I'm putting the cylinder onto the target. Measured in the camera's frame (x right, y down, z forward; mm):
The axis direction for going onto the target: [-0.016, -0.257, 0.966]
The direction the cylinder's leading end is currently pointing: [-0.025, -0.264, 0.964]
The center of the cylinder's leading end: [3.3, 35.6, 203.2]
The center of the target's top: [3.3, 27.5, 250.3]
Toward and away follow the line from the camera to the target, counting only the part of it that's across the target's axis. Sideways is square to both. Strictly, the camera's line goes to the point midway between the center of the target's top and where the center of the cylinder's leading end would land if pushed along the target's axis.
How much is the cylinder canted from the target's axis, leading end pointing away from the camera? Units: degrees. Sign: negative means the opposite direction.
0

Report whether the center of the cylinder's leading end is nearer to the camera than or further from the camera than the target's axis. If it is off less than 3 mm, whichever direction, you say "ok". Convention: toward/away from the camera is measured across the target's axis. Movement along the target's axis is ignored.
nearer

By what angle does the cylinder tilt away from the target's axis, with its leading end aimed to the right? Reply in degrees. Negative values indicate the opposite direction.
0

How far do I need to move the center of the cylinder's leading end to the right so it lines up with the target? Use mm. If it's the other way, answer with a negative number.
0
